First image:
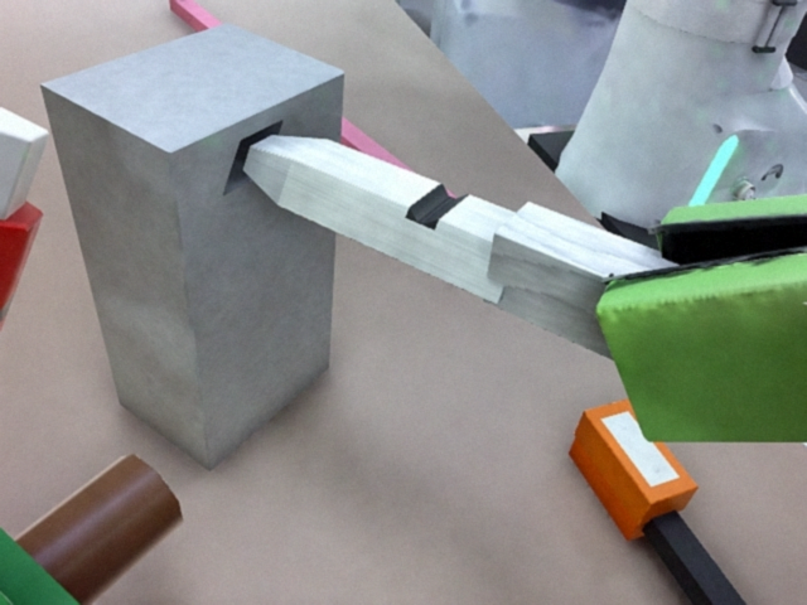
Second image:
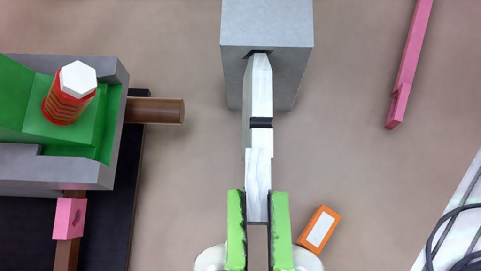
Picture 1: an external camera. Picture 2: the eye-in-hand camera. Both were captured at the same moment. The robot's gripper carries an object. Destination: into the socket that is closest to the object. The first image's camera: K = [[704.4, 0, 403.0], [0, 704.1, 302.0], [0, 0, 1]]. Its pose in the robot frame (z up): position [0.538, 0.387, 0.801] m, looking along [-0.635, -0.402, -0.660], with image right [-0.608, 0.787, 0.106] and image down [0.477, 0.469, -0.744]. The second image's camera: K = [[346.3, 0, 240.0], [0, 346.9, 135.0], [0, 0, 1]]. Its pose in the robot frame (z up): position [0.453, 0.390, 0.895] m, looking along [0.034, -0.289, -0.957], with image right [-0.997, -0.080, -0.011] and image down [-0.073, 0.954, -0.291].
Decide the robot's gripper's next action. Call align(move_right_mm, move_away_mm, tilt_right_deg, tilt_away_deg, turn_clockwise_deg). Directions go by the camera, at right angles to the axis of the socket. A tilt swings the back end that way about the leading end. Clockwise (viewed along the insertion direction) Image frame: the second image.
align(-0.1, 1.5, -1, 3, 0)
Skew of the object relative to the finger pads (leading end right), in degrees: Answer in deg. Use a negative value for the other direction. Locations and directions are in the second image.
0
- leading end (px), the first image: (256, 152)
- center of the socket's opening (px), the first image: (253, 157)
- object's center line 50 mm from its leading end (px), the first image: (475, 244)
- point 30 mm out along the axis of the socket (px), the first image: (373, 217)
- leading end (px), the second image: (257, 54)
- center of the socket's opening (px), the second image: (257, 54)
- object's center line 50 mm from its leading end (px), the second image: (257, 142)
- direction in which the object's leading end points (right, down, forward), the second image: [0.02, -0.94, 0.34]
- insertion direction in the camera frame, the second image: [0.03, -0.96, 0.29]
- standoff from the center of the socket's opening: 0.9 mm
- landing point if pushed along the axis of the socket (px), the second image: (257, 53)
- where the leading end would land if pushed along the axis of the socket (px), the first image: (253, 150)
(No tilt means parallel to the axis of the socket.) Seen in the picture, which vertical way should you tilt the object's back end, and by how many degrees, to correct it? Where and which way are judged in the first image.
Down, 3°
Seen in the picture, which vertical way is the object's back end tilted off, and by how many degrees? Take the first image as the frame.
Up, 3°
